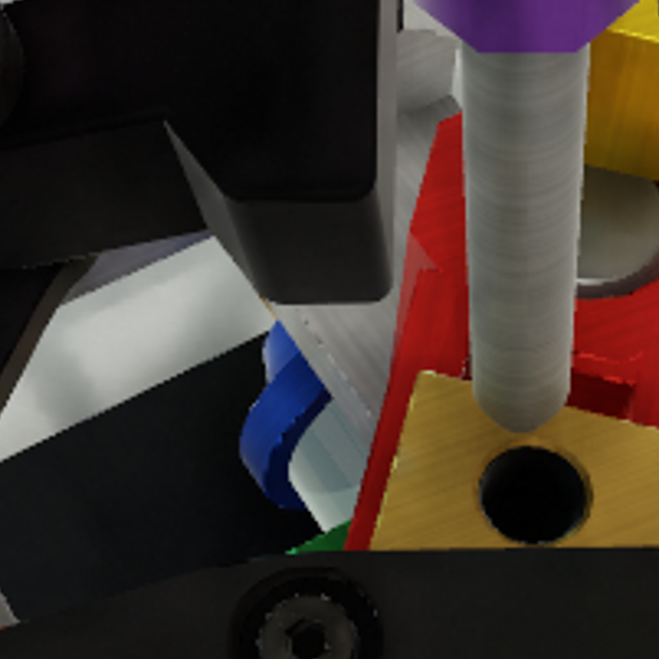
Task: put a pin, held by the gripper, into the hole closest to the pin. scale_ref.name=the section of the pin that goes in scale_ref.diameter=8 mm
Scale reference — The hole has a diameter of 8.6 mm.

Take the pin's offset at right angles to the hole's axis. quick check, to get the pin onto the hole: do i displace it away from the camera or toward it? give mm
toward the camera, 5.4 mm
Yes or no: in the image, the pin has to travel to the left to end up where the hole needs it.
No
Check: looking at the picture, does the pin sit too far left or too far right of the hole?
Too far left
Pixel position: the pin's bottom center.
(520,407)
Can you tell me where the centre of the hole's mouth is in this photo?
(533,493)
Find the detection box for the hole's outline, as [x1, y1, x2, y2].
[480, 446, 584, 541]
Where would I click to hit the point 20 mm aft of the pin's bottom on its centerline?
(522,276)
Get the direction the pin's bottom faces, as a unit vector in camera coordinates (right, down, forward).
[-0.02, 0.51, 0.86]
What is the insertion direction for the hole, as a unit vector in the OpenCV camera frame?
[-0.15, 0.49, 0.86]
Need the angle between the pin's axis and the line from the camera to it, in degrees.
29
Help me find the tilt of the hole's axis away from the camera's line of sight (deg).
27
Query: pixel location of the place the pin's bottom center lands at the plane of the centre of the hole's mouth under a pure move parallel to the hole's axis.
(514,428)
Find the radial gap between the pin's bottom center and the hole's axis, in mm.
6.2
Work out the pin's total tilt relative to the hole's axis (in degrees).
7
